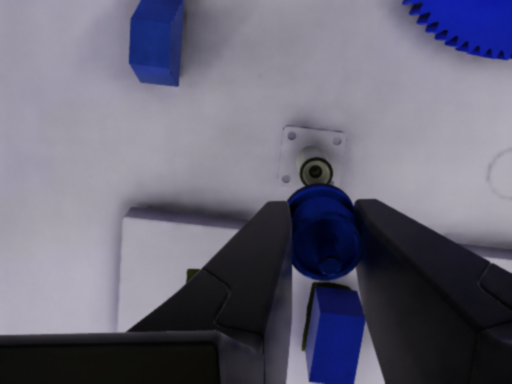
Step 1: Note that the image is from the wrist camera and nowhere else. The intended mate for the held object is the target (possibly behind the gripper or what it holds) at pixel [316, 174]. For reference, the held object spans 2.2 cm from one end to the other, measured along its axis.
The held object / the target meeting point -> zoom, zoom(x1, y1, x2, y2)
zoom(230, 120, 420, 310)
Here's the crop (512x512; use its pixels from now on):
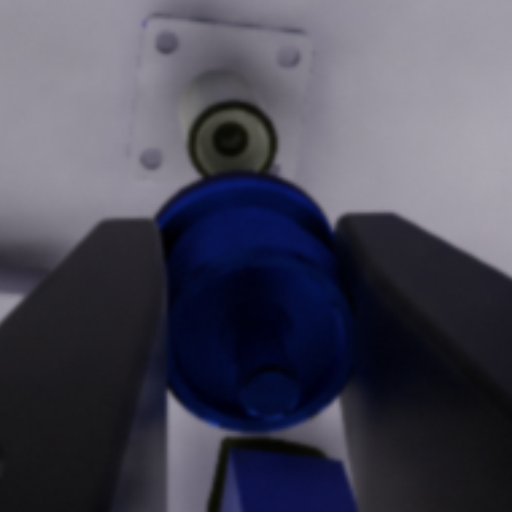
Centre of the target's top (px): [232, 145]
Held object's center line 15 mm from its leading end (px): [258, 343]
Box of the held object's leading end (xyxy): [139, 167, 335, 344]
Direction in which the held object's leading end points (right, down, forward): [0.01, -0.33, 0.94]
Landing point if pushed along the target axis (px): [208, 152]

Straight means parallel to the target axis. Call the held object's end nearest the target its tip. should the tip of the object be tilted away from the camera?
yes

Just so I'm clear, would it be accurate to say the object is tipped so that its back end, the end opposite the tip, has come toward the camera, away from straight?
No
